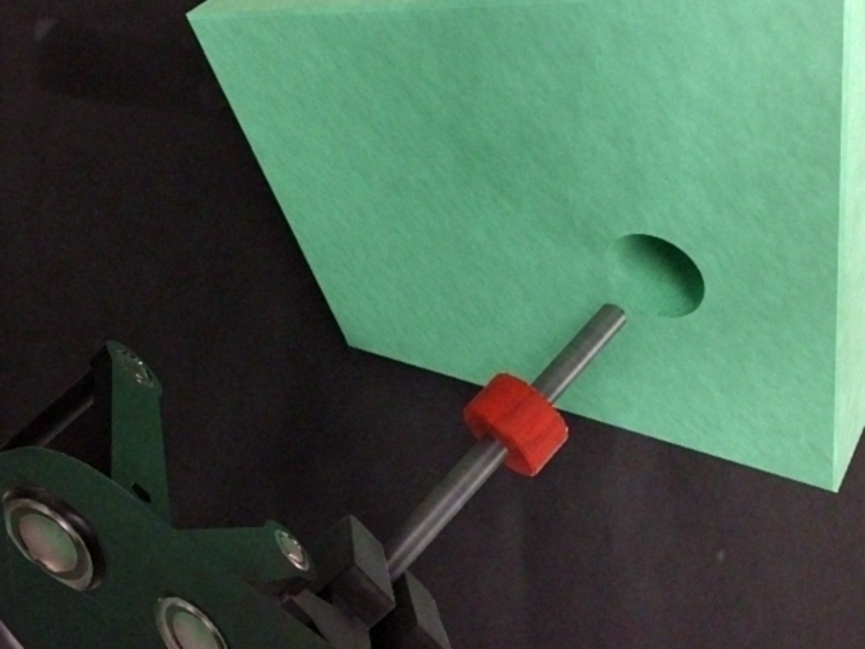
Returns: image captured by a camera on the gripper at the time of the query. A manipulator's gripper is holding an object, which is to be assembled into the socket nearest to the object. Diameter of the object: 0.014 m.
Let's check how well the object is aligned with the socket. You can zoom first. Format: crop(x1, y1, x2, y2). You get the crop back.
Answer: crop(370, 190, 760, 580)
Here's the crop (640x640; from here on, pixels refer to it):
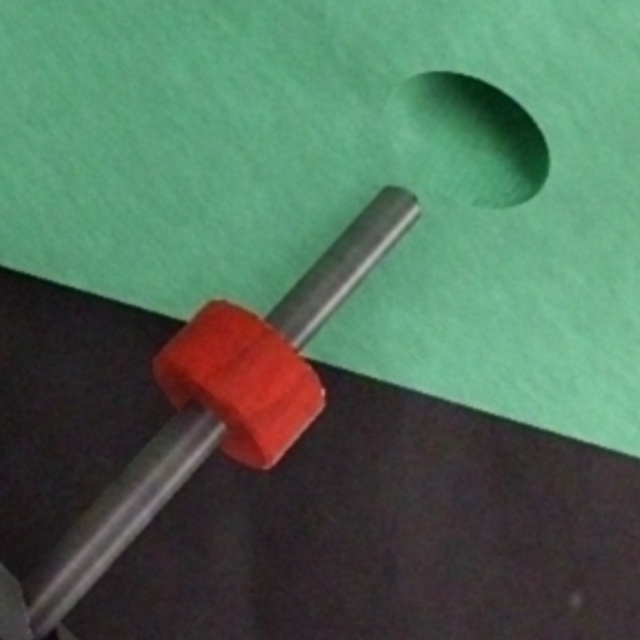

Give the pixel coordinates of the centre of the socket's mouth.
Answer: [464, 142]

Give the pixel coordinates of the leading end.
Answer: [407, 196]

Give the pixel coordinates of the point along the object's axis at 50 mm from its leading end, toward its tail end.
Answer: [45, 595]

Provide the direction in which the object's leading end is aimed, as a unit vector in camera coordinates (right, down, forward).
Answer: [0.68, -0.68, 0.29]

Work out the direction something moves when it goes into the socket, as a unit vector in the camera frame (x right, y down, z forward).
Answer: [0.56, -0.65, 0.51]

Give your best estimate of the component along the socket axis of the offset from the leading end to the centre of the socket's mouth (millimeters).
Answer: 7.6 mm

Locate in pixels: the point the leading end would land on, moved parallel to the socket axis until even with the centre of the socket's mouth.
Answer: [442, 146]

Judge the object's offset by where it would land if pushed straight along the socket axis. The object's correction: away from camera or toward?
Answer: Toward the camera.

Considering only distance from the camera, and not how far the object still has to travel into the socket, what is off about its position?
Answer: It is too far from the camera

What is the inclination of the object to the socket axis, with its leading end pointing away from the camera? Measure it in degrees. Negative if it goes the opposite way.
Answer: -12.5

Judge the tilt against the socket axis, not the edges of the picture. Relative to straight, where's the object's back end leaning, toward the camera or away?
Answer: It's leaning away from the camera.

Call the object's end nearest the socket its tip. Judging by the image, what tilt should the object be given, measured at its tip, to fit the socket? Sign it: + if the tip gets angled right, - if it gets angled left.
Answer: -6.7°

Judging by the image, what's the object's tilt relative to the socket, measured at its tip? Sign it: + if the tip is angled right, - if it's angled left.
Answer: 6.7°

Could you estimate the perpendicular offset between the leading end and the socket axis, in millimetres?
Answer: 2.7 mm
